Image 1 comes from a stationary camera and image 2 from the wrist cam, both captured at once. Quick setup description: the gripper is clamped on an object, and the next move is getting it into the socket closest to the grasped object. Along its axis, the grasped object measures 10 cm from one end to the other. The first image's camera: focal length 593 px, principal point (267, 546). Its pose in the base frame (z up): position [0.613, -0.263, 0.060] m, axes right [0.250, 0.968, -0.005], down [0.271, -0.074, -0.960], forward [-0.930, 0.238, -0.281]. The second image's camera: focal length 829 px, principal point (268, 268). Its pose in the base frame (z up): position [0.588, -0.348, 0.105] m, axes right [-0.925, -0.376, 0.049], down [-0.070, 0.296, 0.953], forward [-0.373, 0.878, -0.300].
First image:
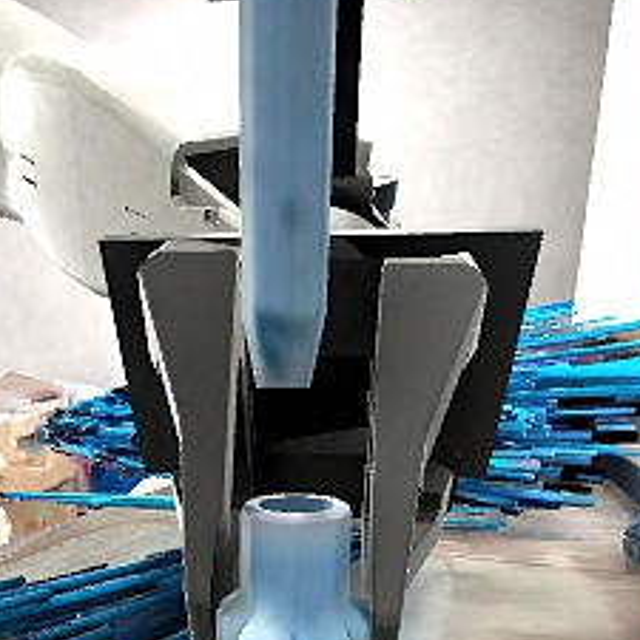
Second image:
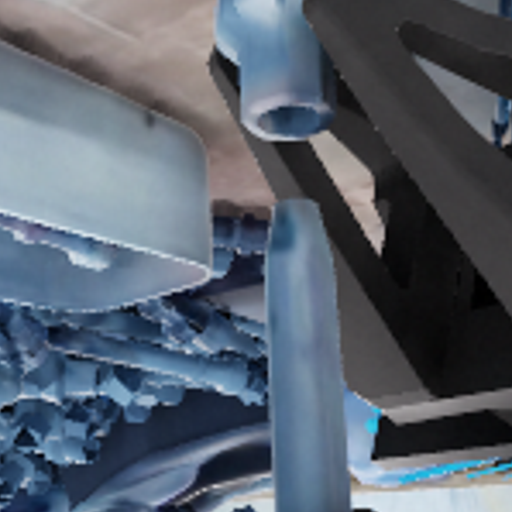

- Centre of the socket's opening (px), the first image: (295, 504)
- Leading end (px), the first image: (283, 387)
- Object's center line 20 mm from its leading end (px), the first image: (285, 212)
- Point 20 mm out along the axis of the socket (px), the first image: (297, 351)
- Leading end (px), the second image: (294, 206)
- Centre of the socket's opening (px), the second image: (289, 121)
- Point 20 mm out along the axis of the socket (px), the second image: (296, 238)
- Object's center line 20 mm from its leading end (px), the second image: (302, 335)
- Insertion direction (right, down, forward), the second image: [-0.05, -0.95, 0.30]
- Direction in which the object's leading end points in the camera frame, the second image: [-0.05, -0.96, 0.29]
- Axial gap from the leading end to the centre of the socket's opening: 15.7 mm
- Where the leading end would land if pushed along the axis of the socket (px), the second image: (289, 113)
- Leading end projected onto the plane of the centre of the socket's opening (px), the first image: (282, 507)
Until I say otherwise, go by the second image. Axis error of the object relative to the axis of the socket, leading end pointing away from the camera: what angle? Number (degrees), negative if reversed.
-1
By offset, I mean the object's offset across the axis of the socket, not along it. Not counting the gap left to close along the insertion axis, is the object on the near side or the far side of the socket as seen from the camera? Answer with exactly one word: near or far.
near
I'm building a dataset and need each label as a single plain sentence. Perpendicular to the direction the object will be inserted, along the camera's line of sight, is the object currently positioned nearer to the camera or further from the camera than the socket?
It is positioned nearer to the camera.
